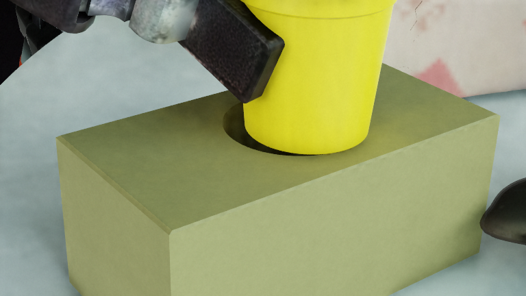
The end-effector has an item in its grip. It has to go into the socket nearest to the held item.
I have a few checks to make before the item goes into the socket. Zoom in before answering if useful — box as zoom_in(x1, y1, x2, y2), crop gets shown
zoom_in(220, 0, 500, 280)
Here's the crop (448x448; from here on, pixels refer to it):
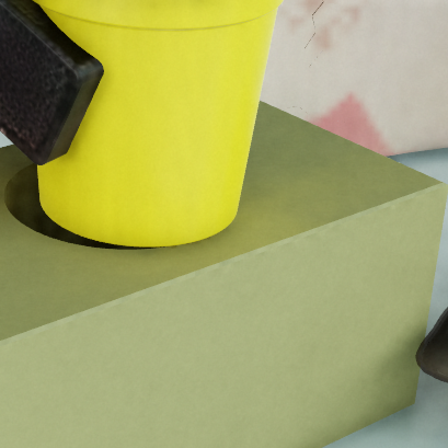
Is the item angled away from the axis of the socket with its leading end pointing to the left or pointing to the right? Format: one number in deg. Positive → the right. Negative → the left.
-0.7
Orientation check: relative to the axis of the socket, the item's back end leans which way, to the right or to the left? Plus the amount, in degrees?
0.7° right
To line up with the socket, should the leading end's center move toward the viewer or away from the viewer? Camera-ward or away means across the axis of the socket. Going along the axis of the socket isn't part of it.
away
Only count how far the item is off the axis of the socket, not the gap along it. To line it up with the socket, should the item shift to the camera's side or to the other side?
the other side
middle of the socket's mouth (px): (119, 195)
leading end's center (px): (138, 201)
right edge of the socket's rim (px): (235, 200)
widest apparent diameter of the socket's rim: 232 px
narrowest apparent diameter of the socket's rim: 99 px
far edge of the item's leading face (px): (139, 160)
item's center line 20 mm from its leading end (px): (144, 101)
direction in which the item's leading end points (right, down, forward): [-0.03, 0.89, 0.46]
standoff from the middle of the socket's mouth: 0.5 mm
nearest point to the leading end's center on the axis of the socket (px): (119, 193)
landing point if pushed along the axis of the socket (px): (138, 204)
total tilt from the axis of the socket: 0.8°
